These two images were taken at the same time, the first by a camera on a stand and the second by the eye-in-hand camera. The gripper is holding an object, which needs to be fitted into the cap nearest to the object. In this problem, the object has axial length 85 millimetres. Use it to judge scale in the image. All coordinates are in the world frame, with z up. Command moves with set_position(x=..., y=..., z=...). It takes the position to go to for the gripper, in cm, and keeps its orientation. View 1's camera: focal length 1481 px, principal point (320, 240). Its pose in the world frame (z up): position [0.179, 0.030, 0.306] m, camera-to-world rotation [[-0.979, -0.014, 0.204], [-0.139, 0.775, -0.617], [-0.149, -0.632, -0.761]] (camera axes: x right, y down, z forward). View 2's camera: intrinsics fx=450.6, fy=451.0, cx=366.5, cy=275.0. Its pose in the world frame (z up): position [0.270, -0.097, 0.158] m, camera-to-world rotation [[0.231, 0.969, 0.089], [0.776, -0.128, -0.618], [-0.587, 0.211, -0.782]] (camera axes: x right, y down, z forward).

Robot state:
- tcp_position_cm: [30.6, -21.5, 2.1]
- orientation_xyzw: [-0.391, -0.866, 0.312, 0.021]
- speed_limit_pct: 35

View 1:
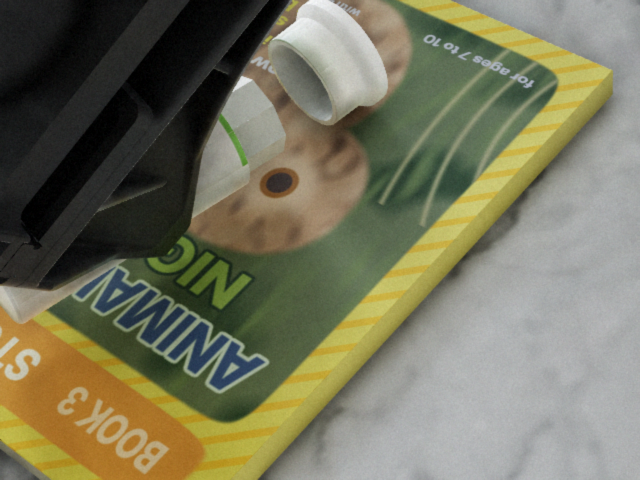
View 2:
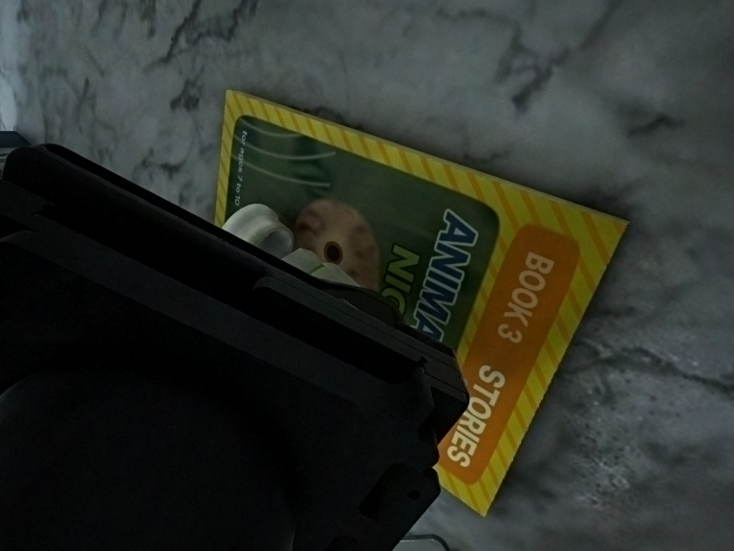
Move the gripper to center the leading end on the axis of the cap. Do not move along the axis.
set_position(x=30.8, y=-21.7, z=1.7)
